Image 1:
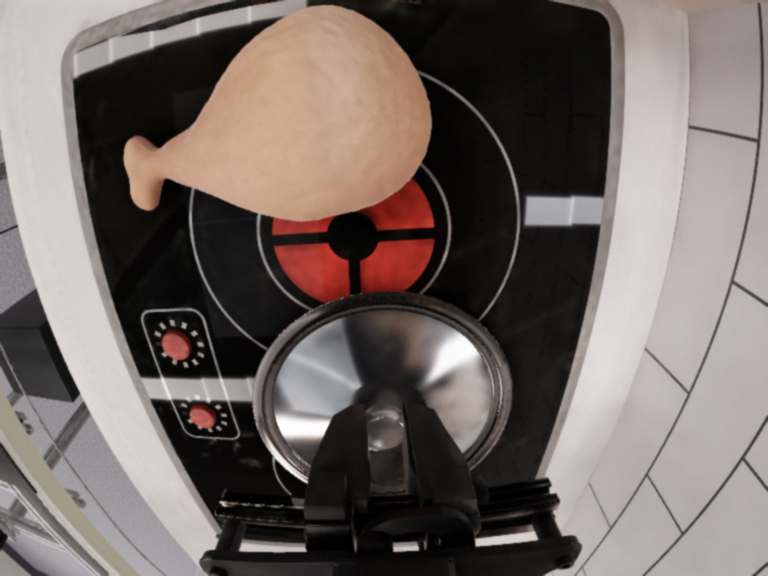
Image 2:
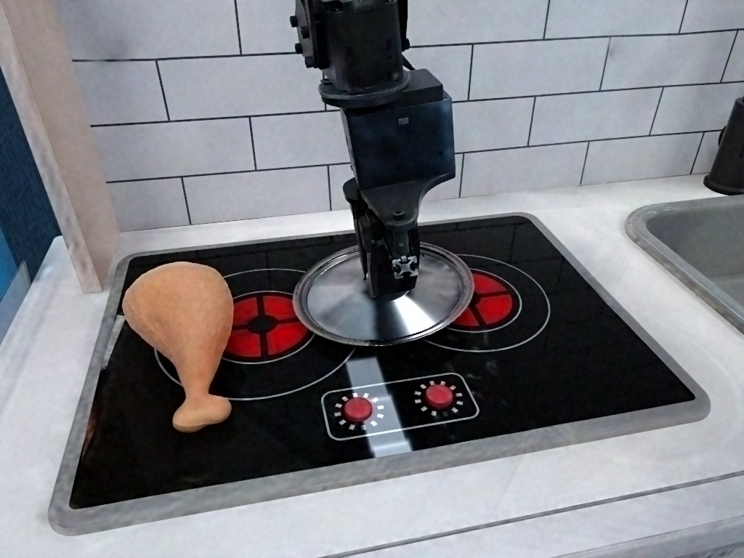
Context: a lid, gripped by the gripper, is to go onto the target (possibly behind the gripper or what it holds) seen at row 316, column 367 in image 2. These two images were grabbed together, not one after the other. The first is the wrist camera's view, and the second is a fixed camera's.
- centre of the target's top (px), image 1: [348, 380]
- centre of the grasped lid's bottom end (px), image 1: [384, 411]
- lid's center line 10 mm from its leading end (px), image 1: [385, 427]
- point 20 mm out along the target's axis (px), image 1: [346, 416]
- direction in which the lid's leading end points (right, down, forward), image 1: [-0.05, -0.32, 0.94]
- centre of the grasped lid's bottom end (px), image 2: [382, 291]
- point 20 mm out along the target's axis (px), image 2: [367, 285]
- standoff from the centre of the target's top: 6 mm
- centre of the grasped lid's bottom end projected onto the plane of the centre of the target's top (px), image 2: [382, 300]
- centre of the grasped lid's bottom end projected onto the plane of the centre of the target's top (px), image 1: [383, 401]

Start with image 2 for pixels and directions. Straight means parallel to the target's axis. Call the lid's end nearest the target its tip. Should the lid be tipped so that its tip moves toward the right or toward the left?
Its tip should move toward the left.

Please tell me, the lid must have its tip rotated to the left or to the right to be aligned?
To the left.

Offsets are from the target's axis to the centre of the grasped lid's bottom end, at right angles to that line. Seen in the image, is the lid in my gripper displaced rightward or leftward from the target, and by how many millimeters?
Rightward, 8 mm

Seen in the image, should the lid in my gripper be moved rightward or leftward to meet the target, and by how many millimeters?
Leftward, 8 mm

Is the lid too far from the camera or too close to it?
Too far from the camera, by 15 mm.

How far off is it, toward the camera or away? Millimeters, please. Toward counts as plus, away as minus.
-15 mm

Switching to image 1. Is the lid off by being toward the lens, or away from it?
Away from the lens, 11 mm.

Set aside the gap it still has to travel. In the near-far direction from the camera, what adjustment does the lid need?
Move it nearer the camera.
